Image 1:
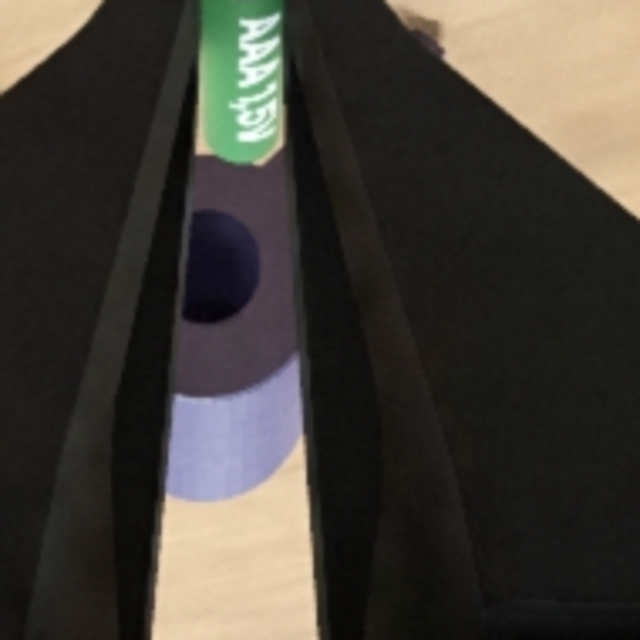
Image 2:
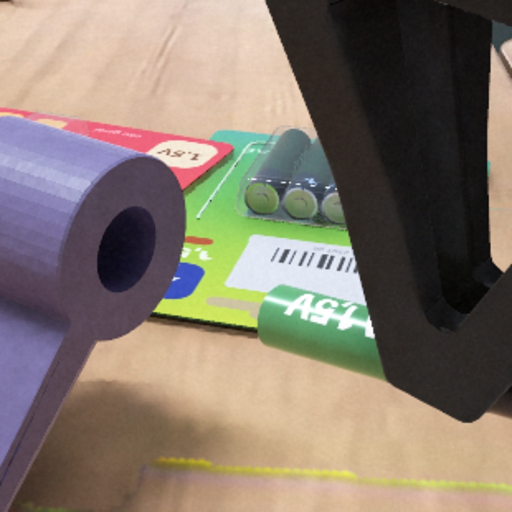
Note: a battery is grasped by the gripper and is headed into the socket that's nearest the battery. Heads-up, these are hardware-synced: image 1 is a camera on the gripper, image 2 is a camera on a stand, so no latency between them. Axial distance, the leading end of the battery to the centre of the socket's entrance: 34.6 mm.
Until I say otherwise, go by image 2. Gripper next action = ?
Swing the battery's rear end 4 degrees toward the bottom of the picture, pivoting on its leading end. Move the battery 2 mm toward the top of the picture and 4 mm to the far side. Then push it straight in.
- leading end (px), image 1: [241, 125]
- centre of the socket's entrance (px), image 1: [206, 264]
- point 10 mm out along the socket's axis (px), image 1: [206, 226]
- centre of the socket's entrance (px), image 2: [127, 249]
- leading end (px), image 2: [273, 315]
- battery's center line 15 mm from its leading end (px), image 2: [355, 337]
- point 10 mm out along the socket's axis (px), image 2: [171, 265]
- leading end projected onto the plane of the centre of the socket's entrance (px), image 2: [109, 256]
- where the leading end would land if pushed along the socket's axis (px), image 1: [238, 267]

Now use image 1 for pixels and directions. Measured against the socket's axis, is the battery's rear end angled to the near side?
yes
